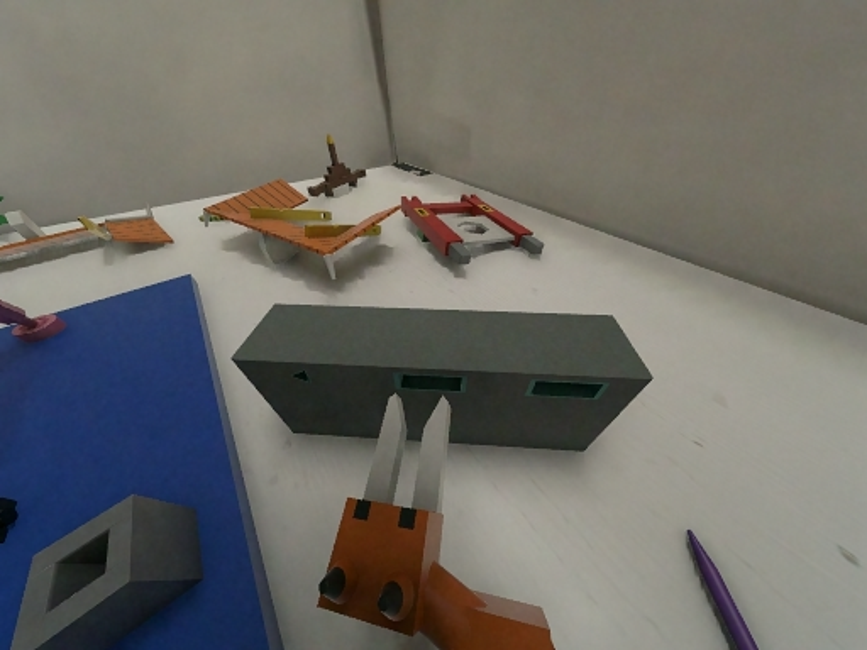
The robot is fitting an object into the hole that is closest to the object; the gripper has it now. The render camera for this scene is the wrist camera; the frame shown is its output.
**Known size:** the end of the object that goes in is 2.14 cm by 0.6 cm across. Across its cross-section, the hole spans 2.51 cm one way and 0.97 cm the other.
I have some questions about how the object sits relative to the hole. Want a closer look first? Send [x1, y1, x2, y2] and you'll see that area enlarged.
[120, 140, 630, 650]
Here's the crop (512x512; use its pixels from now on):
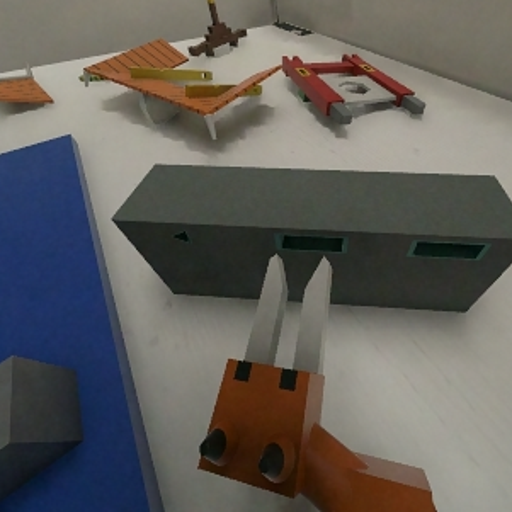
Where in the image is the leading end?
[302, 258]
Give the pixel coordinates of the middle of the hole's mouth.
[311, 243]
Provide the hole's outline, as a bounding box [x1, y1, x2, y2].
[279, 235, 343, 252]
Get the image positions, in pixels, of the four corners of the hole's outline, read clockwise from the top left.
[279, 235], [343, 238], [341, 252], [281, 248]
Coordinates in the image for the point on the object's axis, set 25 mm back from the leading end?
[287, 339]
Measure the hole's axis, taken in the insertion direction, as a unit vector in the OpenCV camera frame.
[0.07, -0.68, 0.73]
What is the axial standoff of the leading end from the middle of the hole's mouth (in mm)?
12 mm
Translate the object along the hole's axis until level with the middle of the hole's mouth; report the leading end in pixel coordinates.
[305, 231]
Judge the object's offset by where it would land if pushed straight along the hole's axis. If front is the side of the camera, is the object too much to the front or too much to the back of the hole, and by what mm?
Too much to the front, 8 mm.
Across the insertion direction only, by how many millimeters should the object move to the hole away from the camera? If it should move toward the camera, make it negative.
+8 mm
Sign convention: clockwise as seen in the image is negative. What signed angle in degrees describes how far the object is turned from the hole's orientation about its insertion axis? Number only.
11
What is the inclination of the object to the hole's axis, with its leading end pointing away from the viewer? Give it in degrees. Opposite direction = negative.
-12
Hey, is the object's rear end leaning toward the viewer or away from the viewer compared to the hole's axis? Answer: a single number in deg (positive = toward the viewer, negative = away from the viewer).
-12
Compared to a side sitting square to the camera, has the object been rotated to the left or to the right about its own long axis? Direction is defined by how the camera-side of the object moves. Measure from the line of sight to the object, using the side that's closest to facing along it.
Left
